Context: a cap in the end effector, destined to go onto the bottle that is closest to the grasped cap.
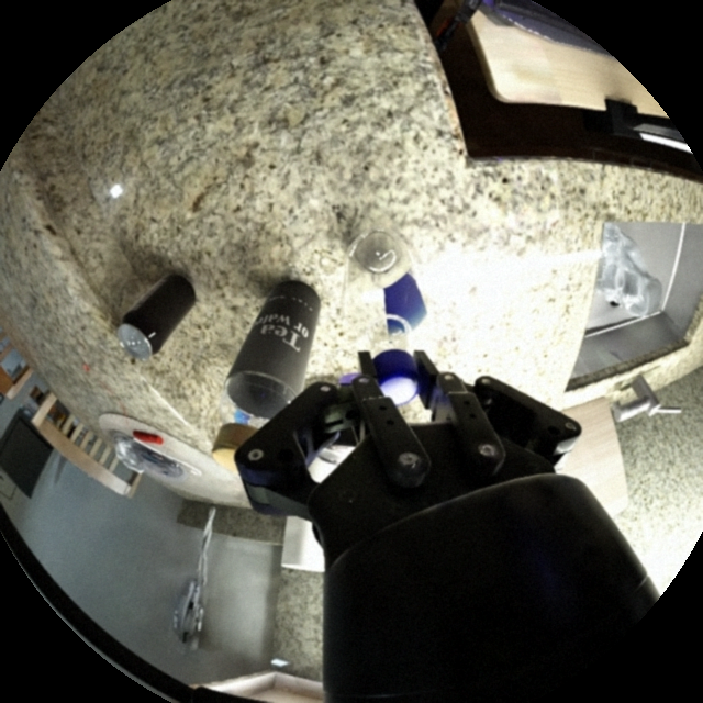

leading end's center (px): (392, 368)
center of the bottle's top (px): (390, 354)
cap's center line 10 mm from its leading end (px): (394, 379)
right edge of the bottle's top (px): (410, 352)
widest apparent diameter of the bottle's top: 40 px
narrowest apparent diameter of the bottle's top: 29 px
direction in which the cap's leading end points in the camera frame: [-0.04, -0.59, 0.80]
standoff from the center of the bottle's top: 10.7 mm
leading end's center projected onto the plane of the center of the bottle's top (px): (390, 356)
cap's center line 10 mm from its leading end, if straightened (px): (393, 380)

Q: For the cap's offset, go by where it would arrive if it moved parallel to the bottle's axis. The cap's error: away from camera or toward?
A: Away from the camera.

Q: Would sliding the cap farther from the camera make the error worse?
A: Yes

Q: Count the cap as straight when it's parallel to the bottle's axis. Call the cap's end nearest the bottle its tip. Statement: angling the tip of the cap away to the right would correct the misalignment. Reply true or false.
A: true

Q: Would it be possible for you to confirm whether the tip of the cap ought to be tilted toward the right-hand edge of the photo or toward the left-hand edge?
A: It ought to be tilted toward the right-hand edge.

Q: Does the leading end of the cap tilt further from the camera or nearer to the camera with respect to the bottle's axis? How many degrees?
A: 4° further
